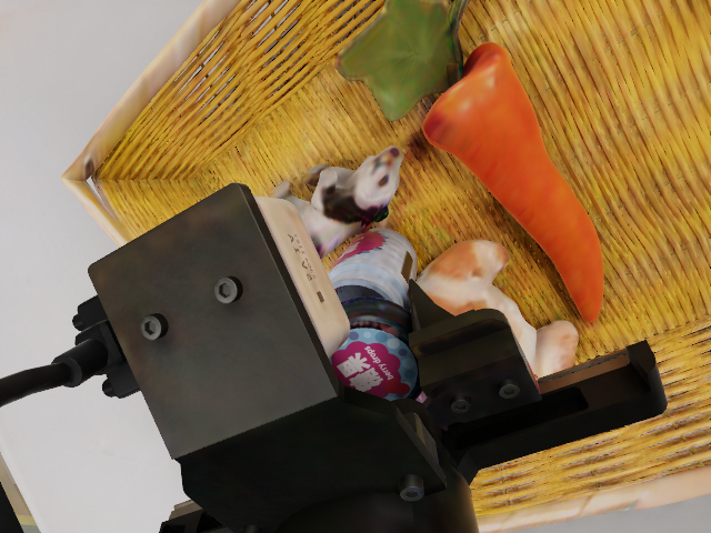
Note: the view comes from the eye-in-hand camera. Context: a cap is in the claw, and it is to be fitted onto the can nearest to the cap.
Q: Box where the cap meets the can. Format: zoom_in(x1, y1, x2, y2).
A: zoom_in(270, 230, 490, 450)
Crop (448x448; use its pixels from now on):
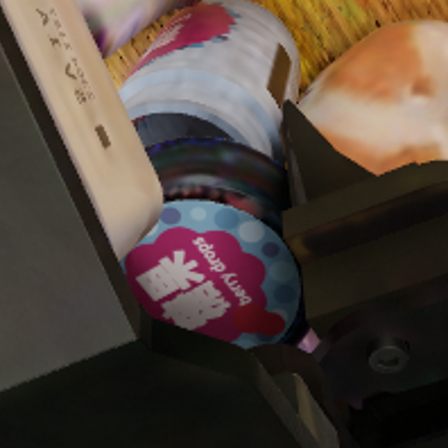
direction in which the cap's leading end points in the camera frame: [0.09, -0.39, 0.92]
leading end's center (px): (202, 238)
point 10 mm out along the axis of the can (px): (165, 211)
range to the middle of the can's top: 18.9 cm
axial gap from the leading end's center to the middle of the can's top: 5 mm
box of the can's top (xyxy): [86, 102, 268, 269]
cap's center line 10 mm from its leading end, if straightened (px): (194, 264)
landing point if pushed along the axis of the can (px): (206, 227)

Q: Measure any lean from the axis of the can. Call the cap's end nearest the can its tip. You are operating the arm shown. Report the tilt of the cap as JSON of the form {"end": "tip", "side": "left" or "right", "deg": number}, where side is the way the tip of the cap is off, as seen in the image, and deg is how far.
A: {"end": "tip", "side": "left", "deg": 6}
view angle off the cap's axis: 34°

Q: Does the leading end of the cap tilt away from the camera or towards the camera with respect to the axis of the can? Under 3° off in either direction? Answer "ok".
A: ok
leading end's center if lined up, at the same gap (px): (170, 199)

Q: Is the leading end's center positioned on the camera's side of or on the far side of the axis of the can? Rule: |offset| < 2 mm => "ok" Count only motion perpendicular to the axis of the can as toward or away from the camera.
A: far side

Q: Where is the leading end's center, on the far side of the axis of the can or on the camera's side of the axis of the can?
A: far side

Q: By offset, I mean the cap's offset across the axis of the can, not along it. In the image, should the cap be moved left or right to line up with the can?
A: Left

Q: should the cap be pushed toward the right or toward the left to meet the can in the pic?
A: toward the left
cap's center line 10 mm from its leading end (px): (199, 266)
